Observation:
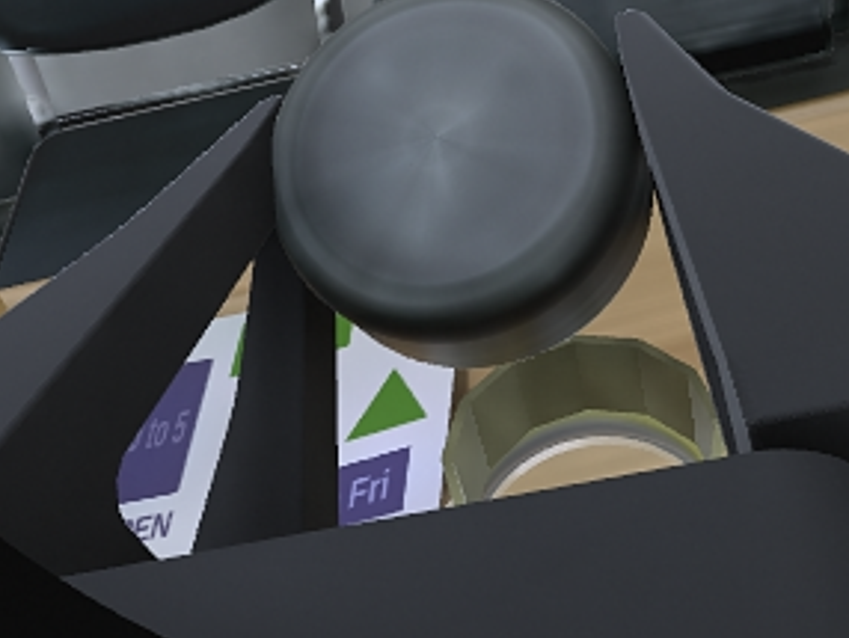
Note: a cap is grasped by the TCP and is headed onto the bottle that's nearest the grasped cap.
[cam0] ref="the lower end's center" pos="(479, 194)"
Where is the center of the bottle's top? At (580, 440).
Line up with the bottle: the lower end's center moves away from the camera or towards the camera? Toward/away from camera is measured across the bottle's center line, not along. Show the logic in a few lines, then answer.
Lower end at (479, 194), bottle at (580, 440)
Gap along the axis ≈ 31.0 mm
Pushed straight on, it lands at (523, 368)
Its miss has a component of 83.1 px away from the camera
Scale that way ≈ 6.02 px/mm
Offset = 83.1 / 6.02 = 13.8 mm
Answer: Towards
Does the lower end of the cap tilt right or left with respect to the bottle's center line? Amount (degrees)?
Right, 8°
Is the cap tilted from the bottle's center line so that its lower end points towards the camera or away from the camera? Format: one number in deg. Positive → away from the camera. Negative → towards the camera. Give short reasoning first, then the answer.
If it were straight, the cap would be seen about 52° from end-on
It's seen about 24° from end-on
Its tail end leans 52 - 24 = 28° towards the camera, so its lower end points away from the camera
Answer: 28
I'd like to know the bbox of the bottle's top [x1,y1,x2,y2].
[443, 334, 726, 570]
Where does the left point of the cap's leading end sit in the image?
(316, 242)
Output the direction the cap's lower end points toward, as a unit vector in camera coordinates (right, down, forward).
[0.23, 0.39, 0.89]
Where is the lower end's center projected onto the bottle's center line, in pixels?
(541, 260)
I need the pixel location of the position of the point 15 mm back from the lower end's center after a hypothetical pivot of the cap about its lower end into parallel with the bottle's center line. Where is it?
(453, 91)
